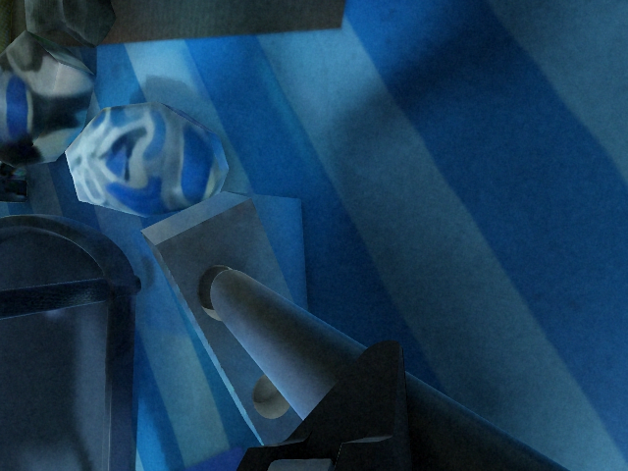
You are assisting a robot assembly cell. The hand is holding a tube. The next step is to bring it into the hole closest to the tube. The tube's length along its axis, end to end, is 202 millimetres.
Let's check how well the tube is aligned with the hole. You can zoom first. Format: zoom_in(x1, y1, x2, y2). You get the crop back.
zoom_in(150, 180, 430, 460)
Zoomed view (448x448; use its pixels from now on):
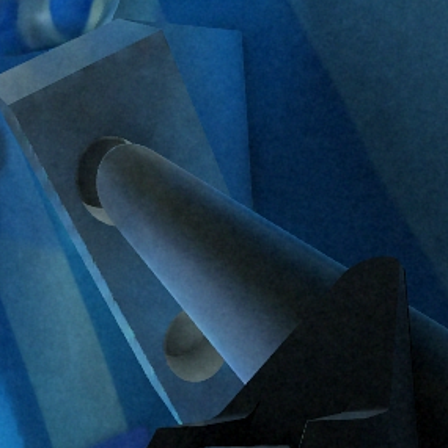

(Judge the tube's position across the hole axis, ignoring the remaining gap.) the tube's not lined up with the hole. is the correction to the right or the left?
to the left

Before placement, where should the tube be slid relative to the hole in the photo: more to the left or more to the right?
It should be slid more to the left.

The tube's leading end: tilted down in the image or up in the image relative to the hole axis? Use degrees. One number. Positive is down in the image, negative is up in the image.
7

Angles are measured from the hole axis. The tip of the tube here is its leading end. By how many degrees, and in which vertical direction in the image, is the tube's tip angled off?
7° down

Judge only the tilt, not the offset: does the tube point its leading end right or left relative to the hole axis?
right

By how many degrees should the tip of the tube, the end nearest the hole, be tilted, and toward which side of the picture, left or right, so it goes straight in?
7° to the left

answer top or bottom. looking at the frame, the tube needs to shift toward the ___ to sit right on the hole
bottom

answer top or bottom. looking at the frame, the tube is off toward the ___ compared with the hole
top

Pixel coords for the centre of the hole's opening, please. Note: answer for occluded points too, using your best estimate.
[116, 182]

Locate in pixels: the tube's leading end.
[139, 191]

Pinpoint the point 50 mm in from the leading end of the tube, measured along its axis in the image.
[188, 235]

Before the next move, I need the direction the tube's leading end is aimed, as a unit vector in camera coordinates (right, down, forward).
[-0.42, -0.07, 0.90]

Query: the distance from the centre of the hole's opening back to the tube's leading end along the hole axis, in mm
16 mm

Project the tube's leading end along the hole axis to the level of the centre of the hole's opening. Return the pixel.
[121, 176]

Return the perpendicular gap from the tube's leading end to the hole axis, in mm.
2 mm
